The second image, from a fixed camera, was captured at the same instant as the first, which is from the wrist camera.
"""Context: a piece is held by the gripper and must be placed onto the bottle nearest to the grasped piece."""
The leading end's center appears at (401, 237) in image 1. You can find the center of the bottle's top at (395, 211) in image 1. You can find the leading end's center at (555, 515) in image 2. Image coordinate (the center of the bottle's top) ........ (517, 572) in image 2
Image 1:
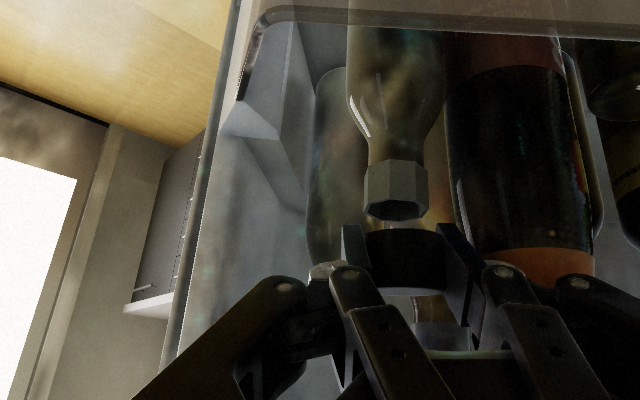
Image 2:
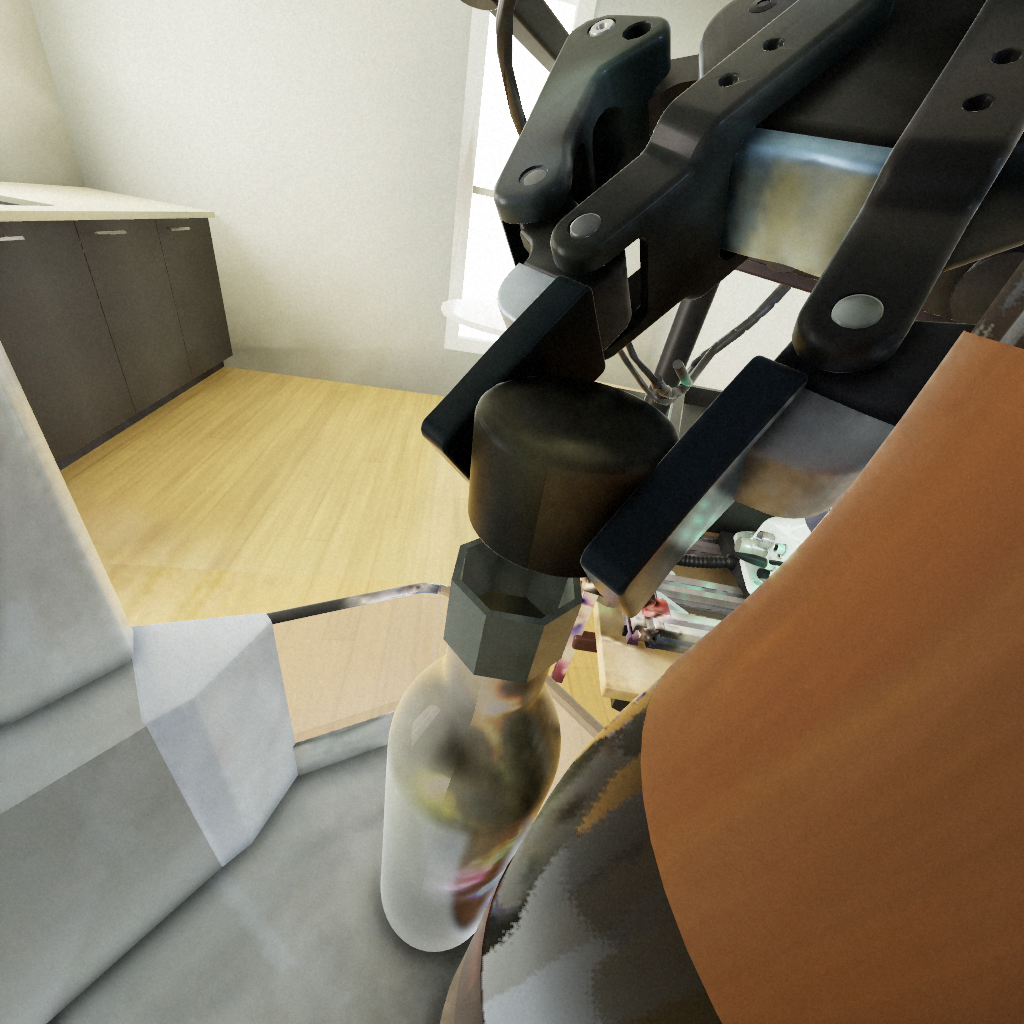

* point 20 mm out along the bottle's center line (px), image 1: (395, 260)
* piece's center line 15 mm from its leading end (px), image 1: (402, 278)
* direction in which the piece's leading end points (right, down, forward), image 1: [0.03, -0.95, 0.30]
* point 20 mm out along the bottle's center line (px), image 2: (540, 481)
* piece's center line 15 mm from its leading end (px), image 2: (573, 441)
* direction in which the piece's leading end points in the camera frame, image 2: [-0.13, 0.77, 0.63]
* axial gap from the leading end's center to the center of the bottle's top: 12.3 mm
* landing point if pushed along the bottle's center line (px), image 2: (540, 566)
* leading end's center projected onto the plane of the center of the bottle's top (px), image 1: (401, 207)
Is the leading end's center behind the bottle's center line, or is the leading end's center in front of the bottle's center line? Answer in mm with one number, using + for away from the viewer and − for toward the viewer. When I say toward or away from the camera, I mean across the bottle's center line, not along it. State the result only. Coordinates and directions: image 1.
-4.5
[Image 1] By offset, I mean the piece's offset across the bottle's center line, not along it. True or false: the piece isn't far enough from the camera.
True
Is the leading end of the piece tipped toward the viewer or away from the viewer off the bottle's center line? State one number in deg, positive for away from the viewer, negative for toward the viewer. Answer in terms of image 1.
-6
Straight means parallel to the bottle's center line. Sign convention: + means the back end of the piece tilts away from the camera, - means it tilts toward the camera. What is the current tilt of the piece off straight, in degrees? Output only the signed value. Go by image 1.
+6
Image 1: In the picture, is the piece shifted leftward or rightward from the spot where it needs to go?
It's shifted rightward.
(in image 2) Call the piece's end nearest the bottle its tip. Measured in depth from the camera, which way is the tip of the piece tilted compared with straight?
Away from the camera
